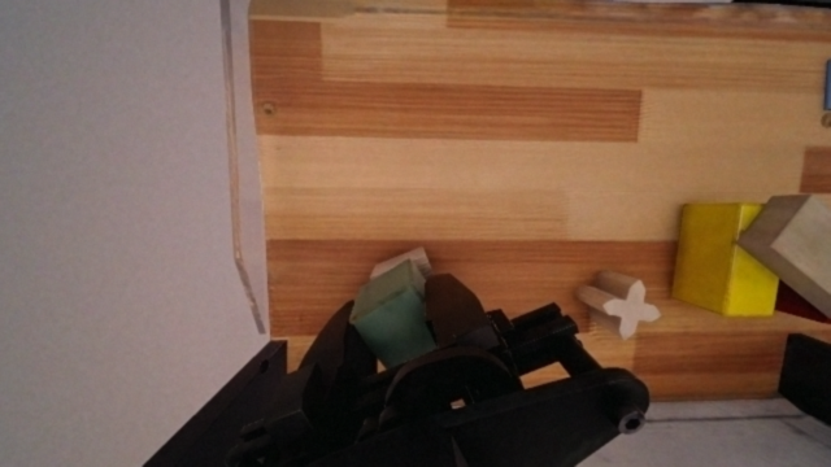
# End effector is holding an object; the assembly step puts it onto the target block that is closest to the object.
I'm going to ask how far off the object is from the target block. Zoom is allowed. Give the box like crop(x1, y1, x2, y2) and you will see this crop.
crop(280, 210, 450, 380)
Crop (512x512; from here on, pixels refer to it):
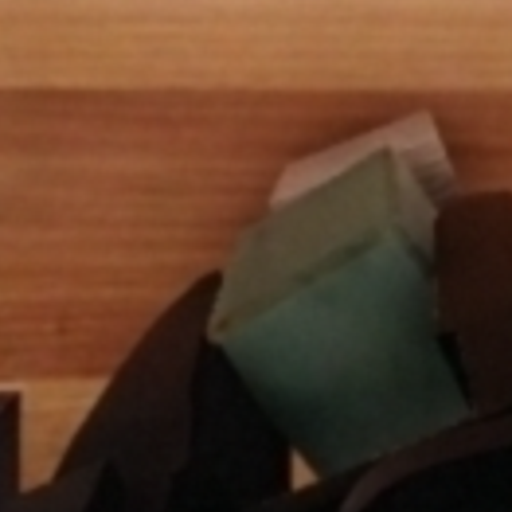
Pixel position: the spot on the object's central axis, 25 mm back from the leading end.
(362, 350)
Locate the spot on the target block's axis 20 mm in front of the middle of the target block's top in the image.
(387, 294)
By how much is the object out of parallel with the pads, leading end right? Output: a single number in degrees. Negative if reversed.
-0.1
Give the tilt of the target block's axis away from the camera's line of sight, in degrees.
18.1°
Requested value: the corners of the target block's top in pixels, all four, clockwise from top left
(265, 201), (438, 132), (502, 294), (333, 362)
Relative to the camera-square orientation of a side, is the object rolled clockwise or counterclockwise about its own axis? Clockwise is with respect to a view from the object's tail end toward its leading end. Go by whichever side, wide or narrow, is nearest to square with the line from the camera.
Counterclockwise
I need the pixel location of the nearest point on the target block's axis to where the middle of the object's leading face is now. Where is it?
(385, 254)
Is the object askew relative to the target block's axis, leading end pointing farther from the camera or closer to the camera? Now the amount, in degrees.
Closer, 8.7°
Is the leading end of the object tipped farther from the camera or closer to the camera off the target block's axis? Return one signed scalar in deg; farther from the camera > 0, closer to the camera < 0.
-8.7
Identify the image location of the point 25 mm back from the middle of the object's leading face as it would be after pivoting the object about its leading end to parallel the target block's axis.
(360, 323)
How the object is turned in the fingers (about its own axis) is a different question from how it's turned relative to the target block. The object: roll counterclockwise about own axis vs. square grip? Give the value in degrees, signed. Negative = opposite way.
+8.3
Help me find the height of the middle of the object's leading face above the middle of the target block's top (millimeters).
3.1 mm
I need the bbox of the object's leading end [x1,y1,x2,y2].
[236, 139, 487, 370]
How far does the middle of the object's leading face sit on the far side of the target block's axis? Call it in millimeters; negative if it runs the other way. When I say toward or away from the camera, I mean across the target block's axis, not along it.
+0.7
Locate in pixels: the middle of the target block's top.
(385, 248)
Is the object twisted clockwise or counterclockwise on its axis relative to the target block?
Counterclockwise
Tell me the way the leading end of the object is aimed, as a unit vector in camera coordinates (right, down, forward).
[-0.05, -0.24, 0.97]
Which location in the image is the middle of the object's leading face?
(363, 259)
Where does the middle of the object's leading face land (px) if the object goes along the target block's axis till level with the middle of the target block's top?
(363, 252)
